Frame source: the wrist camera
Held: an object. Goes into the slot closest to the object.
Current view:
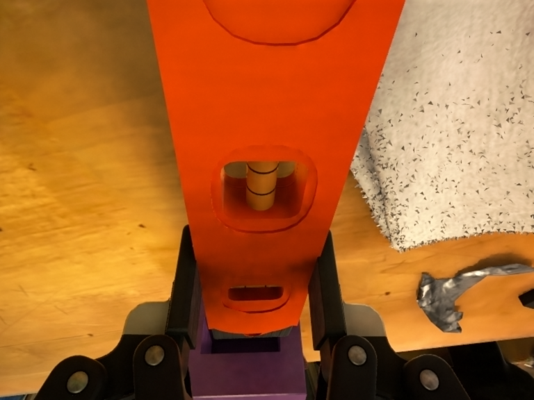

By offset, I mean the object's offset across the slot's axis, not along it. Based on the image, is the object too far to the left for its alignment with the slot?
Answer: No

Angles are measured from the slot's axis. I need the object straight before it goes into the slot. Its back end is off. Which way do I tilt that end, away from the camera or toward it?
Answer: Away from the camera.

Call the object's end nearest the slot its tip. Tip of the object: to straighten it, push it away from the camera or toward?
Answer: Toward

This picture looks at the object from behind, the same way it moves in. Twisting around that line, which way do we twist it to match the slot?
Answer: Clockwise.

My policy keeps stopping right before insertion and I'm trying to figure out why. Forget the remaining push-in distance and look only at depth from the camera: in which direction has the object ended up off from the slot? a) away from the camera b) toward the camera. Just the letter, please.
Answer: b

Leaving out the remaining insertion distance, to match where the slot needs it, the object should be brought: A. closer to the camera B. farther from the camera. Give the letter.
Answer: B

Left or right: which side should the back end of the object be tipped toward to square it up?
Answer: Left

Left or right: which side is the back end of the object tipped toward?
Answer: Right
